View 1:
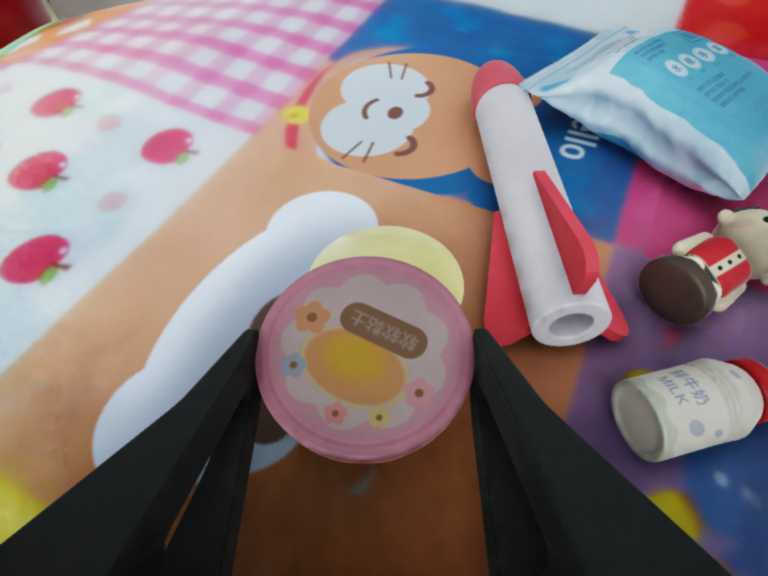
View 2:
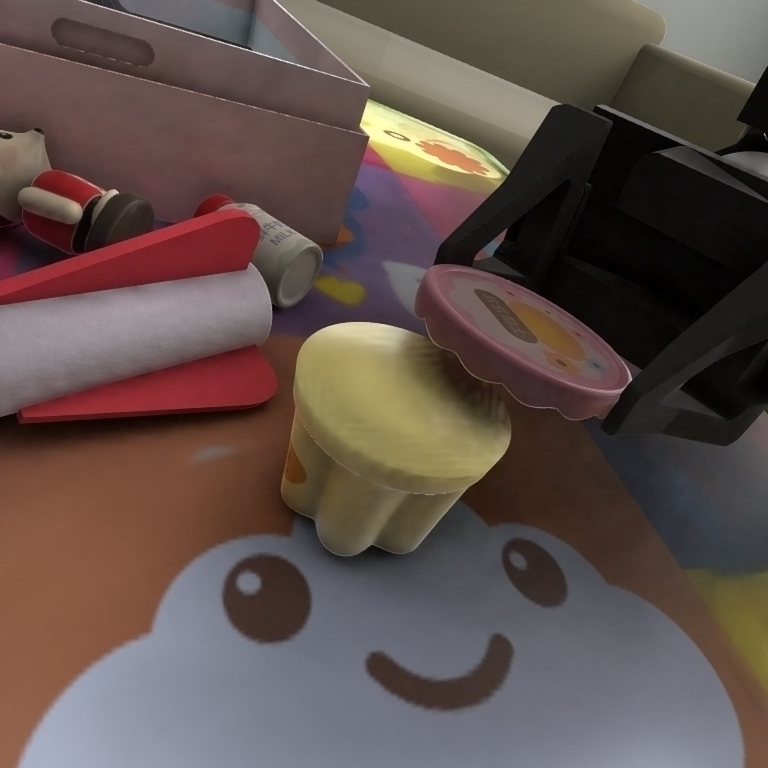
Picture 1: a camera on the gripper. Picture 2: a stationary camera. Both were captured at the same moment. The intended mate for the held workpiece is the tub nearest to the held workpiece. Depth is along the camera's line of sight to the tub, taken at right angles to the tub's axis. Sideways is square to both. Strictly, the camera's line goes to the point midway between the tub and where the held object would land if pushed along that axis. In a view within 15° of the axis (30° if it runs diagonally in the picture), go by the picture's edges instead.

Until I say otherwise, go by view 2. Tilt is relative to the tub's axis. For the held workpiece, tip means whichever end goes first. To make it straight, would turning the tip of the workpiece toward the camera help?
No

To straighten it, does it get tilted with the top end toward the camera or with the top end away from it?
Top toward

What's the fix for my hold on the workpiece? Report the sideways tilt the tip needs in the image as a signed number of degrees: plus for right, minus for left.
2°

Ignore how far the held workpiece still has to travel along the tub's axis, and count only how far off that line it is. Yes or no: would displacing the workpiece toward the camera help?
Yes

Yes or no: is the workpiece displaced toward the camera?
No

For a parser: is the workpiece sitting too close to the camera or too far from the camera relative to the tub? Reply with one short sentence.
It is too far from the camera.

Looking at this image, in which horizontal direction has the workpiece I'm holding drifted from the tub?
To the right.

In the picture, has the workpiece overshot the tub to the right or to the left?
It has overshot to the right.
